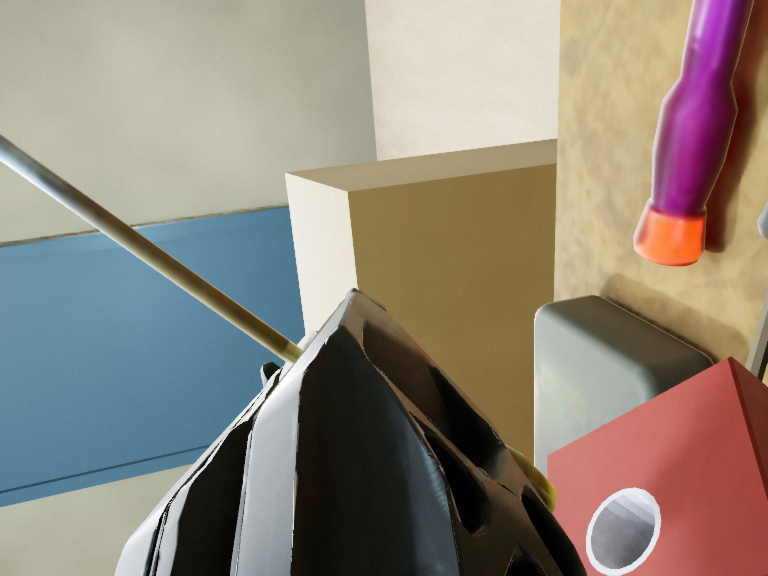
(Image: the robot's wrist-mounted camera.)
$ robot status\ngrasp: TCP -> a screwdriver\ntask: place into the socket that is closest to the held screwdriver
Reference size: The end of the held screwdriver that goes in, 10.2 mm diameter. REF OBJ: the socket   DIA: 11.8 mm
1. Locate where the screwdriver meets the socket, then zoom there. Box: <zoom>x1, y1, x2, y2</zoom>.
<zoom>440, 366, 650, 576</zoom>
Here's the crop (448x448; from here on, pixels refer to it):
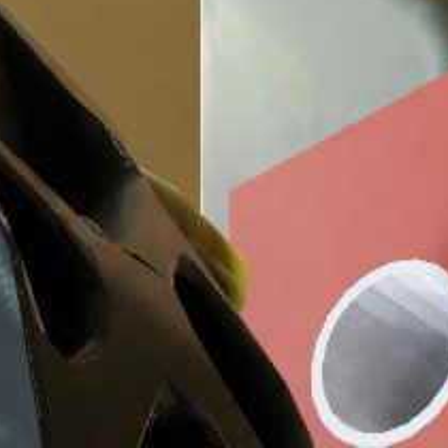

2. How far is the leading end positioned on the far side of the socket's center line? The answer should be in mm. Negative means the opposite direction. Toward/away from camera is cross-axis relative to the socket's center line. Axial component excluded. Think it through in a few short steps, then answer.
Leading end at (203, 301), socket at (387, 350)
Gap along the axis ≈ 16.4 mm
Pushed straight in, it lands at (373, 413)
Its miss has a component of 19.9 px nearer to the camera
Scale that way ≈ 10.76 px/mm
Offset = 19.9 / 10.76 = 1.8 mm
So: -1.8

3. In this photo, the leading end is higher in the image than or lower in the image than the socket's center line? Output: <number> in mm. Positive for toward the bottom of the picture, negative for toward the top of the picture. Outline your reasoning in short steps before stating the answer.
Leading end at (203, 301), socket at (387, 350)
Gap along the axis ≈ 16.4 mm
Pushed straight in, it lands at (373, 413)
Its miss has a component of 60.3 px toward the bottom of the picture
Scale that way ≈ 14.57 px/mm
Offset = 60.3 / 14.57 = 4.1 mm
So: 4.1
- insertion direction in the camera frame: [0.77, 0.56, 0.30]
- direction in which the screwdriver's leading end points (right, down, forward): [0.79, 0.54, 0.30]
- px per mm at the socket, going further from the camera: 10.6
